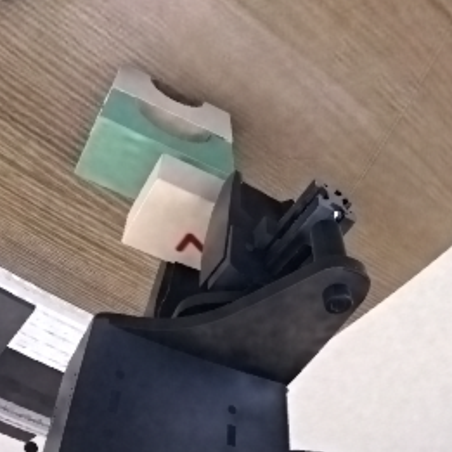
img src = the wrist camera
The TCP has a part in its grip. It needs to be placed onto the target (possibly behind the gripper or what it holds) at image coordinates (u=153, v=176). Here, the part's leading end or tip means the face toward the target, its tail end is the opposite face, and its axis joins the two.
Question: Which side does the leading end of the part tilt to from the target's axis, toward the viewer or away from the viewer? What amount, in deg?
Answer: toward, 1°

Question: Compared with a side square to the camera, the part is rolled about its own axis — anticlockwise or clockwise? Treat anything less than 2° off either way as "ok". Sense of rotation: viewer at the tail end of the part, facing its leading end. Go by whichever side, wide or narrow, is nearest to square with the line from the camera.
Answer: clockwise

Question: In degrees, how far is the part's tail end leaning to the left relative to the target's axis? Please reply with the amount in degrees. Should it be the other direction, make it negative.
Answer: +3

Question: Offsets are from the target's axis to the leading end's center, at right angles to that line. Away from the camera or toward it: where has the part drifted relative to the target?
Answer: Toward it

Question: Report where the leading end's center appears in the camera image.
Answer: (225, 219)

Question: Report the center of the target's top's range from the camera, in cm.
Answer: 19.4 cm

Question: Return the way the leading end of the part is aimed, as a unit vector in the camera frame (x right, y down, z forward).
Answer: [-0.05, -0.54, 0.84]

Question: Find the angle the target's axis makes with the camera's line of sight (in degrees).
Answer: 34°

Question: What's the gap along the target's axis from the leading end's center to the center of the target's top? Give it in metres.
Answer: 0.0357 m

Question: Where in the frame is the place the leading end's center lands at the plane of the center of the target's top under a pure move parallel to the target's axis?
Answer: (220, 163)

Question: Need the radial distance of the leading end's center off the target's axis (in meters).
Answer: 0.0284 m
